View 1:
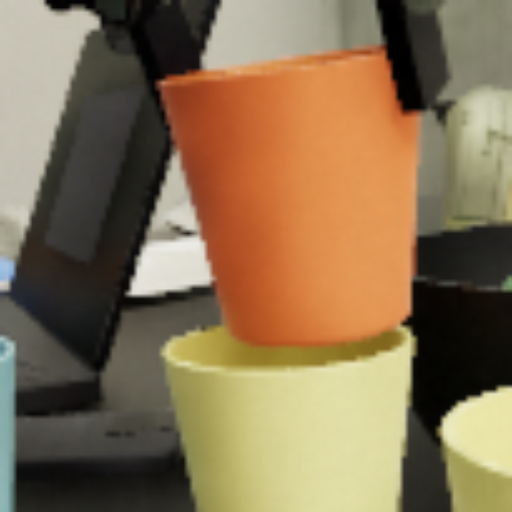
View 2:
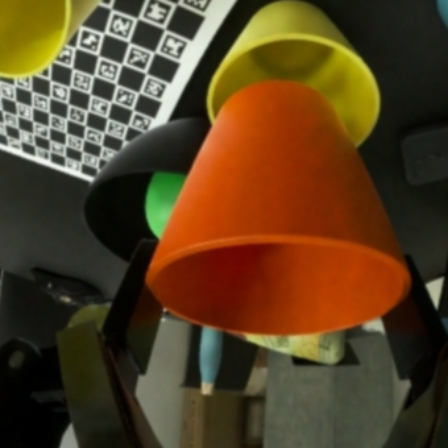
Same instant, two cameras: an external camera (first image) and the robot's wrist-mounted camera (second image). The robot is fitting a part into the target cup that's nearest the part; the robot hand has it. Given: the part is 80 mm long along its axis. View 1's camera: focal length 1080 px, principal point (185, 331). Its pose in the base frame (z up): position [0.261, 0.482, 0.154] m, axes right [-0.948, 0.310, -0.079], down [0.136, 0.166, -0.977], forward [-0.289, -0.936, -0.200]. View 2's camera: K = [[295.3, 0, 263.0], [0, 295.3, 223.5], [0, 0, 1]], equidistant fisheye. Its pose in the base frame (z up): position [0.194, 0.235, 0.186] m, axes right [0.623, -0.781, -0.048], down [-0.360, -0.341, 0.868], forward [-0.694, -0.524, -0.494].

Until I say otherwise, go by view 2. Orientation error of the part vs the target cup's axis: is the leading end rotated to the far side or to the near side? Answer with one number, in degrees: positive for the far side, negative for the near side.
5

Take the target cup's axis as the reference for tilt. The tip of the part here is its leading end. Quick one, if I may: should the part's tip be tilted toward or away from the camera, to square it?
Toward

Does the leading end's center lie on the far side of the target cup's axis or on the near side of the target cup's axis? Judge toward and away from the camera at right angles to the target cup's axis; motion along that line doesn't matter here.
far side

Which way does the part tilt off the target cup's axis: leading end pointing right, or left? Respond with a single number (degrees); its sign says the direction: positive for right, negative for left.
-1

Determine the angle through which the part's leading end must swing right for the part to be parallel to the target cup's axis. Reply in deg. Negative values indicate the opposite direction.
1
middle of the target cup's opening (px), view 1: (286, 341)
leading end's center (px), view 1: (317, 322)
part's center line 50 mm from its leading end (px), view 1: (299, 164)
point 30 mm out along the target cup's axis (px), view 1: (280, 245)
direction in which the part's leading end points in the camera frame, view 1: [0.14, 0.95, 0.26]
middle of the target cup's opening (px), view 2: (294, 113)
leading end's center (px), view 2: (278, 133)
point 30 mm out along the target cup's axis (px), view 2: (295, 162)
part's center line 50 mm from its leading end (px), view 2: (278, 223)
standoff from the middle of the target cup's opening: 4 mm
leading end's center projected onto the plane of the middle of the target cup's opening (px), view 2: (278, 127)
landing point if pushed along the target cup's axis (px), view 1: (318, 335)

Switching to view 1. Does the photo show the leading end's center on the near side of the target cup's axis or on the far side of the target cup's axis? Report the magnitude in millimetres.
far side, 5 mm
